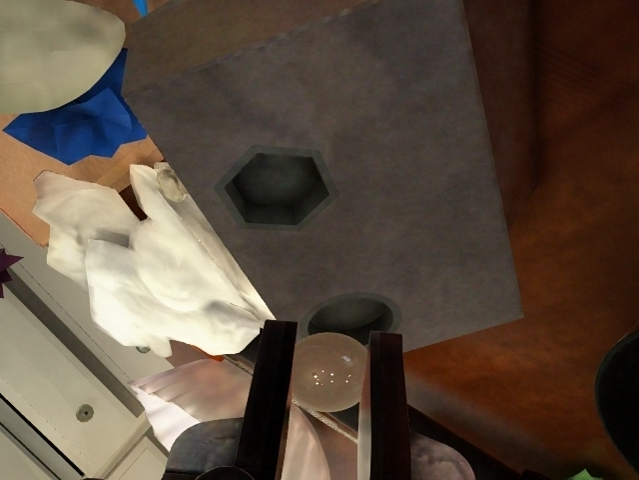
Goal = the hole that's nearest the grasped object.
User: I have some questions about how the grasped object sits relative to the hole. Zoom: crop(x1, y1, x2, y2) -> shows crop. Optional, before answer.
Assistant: crop(220, 180, 480, 440)
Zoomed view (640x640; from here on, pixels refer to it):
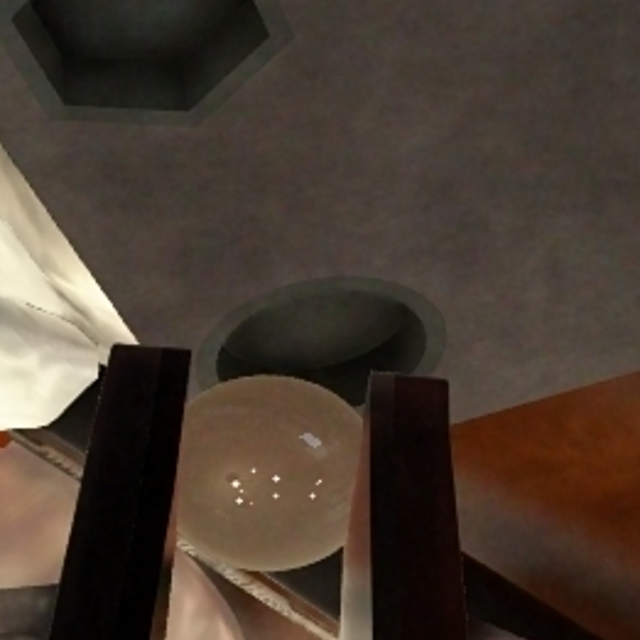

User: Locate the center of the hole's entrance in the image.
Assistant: (321, 355)

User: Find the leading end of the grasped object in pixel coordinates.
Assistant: (269, 442)

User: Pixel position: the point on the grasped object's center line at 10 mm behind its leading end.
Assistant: (265, 521)

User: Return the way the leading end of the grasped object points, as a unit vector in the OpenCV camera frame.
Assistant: [0.05, -0.51, 0.86]

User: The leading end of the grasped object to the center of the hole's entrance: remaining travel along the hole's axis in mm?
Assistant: 16.5 mm

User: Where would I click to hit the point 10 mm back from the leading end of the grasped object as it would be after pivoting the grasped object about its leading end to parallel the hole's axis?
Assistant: (283, 540)

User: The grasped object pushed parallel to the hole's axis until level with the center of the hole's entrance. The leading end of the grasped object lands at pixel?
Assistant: (248, 299)

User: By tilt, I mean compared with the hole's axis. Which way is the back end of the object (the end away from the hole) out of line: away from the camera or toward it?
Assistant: Toward it

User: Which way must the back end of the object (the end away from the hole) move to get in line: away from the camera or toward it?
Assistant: Away from the camera

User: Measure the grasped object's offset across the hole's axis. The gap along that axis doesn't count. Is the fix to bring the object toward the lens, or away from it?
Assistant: Away from the lens, 11.3 mm.

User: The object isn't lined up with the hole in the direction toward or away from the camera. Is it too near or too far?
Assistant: Too near

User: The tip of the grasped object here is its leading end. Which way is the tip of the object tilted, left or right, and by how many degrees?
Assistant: Right, 7 degrees

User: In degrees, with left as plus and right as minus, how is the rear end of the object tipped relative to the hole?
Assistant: +7°

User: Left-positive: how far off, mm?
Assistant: 6.3 mm

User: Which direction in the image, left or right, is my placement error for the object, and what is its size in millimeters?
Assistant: Left, 6.3 mm
